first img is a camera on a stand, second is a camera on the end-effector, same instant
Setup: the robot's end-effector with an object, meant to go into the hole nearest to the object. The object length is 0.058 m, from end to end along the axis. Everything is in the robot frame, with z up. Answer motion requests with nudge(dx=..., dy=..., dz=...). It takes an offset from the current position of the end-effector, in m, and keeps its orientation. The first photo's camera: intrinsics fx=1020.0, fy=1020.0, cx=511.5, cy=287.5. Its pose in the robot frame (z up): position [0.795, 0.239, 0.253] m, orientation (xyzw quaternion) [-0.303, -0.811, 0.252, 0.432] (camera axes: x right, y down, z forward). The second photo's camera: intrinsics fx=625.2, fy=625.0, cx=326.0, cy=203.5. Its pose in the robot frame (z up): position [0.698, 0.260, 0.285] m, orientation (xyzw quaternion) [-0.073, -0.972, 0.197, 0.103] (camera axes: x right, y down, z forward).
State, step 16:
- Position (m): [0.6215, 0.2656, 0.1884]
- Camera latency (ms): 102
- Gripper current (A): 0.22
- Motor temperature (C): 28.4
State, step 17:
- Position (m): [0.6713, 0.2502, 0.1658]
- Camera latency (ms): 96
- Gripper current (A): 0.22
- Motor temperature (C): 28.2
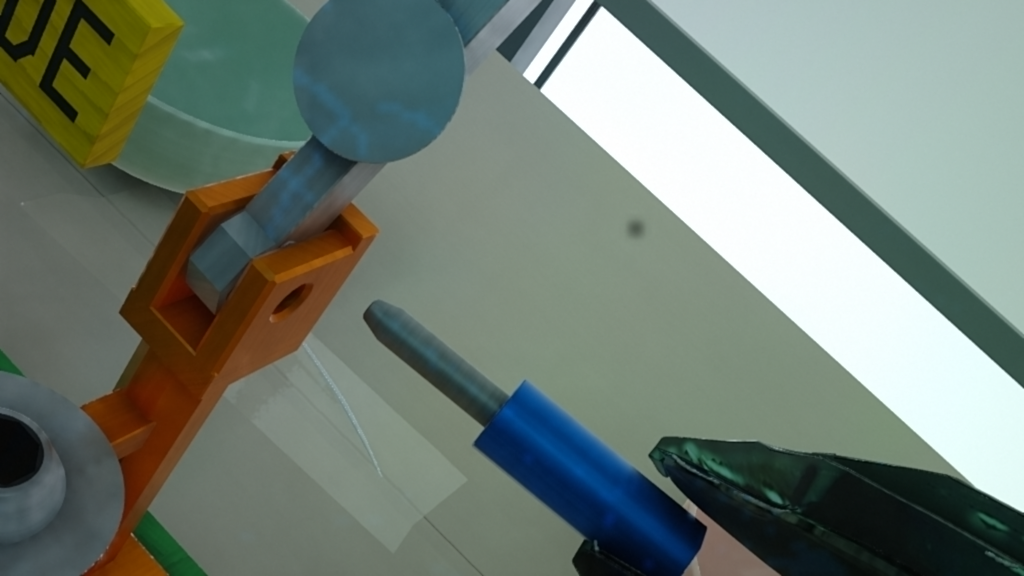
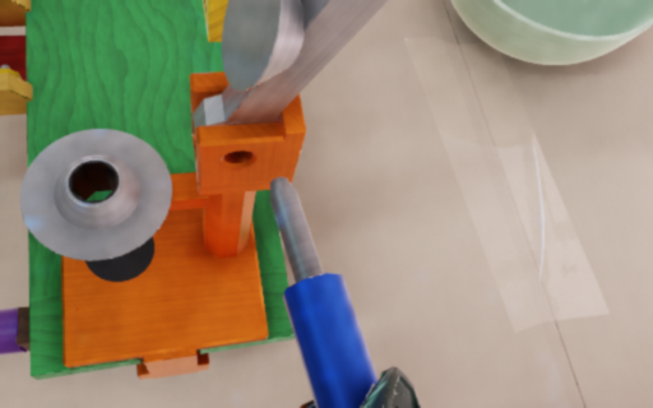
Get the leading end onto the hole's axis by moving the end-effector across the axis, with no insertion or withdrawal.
nudge(dx=0.0074, dy=-0.0001, dz=-0.0038)

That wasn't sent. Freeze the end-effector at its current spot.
nudge(dx=0.0000, dy=0.0000, dz=0.0000)

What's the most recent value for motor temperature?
28.2 C
